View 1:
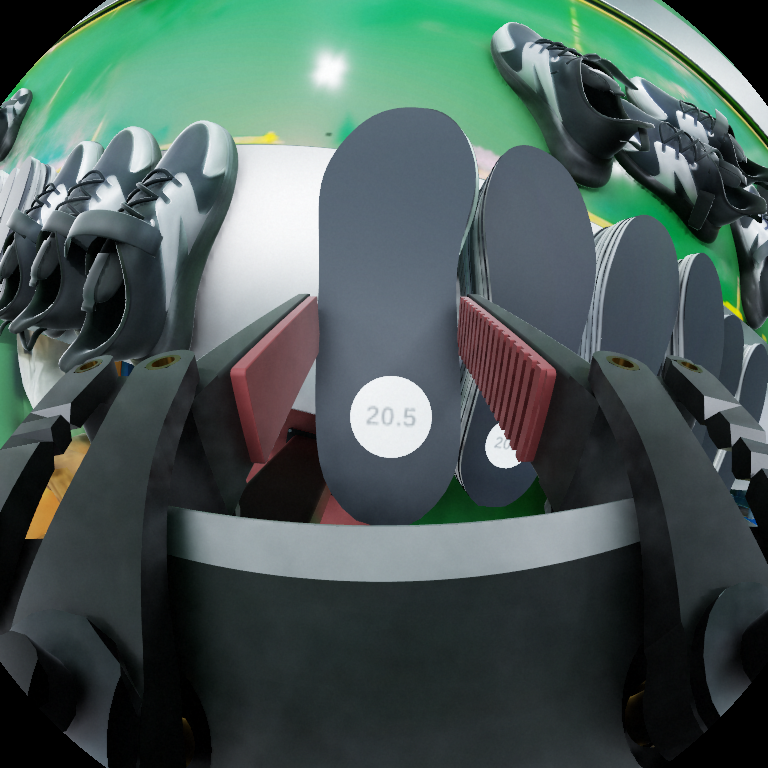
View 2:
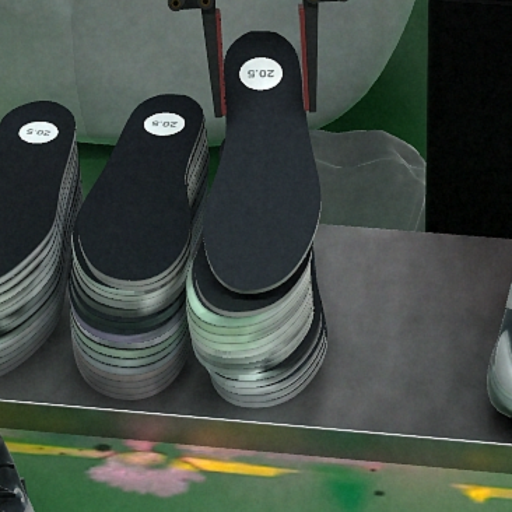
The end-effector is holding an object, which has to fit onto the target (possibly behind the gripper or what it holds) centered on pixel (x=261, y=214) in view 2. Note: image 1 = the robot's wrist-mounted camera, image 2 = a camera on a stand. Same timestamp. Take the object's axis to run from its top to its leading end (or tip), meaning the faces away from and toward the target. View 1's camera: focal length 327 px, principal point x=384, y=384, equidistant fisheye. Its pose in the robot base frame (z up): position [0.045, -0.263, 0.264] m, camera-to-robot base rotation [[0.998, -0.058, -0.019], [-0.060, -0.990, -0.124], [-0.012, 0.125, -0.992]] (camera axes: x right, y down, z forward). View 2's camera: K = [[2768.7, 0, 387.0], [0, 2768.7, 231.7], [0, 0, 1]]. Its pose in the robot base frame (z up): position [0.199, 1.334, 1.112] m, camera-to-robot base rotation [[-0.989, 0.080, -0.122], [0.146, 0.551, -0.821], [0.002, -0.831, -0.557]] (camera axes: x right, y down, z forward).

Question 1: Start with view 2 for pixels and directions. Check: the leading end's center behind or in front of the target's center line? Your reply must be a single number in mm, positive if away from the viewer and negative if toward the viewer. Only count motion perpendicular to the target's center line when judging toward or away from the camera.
5

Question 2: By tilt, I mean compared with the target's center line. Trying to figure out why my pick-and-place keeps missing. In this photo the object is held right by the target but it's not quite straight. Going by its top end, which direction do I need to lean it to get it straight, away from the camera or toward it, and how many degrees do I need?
Away from the camera, 18°

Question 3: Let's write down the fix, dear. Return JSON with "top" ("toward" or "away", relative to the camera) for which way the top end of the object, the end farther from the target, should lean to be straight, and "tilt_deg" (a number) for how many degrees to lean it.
{"top": "away", "tilt_deg": 18}
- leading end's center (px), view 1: x=387, y=246
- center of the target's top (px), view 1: x=398, y=257
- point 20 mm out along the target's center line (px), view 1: x=400, y=247
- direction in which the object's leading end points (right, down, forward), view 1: [-0.01, 0.18, 0.98]
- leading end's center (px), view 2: x=268, y=160
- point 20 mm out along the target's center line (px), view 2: x=260, y=189
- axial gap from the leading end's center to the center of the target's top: 40 mm
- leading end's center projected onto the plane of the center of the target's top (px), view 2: x=270, y=209
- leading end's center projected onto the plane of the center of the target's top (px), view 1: x=387, y=266

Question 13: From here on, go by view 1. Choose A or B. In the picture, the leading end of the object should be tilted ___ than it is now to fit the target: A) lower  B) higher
B

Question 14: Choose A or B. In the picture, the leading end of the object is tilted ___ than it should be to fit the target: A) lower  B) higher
A
